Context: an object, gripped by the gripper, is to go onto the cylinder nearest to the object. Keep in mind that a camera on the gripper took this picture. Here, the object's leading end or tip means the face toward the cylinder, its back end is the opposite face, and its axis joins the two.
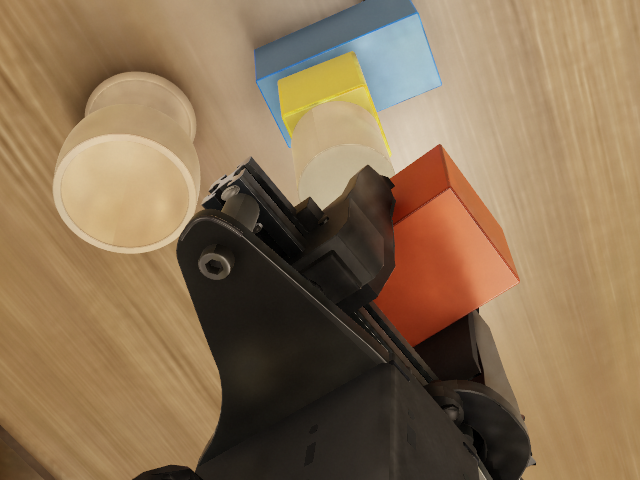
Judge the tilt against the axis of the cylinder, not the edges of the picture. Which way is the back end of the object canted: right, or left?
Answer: It's canted left.
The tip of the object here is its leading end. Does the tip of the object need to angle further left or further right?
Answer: Further left
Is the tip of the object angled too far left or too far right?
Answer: Too far right
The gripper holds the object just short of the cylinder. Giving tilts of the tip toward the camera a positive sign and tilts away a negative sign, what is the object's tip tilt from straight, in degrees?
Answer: -12°
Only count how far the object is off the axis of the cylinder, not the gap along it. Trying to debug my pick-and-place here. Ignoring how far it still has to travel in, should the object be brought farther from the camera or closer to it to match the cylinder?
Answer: Closer
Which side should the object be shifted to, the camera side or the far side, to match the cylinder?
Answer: The camera side, 2.8 mm.
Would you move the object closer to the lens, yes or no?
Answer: Yes
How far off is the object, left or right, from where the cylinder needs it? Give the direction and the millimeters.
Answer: 4.1 mm right
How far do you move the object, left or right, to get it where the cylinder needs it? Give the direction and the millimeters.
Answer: 4.1 mm left
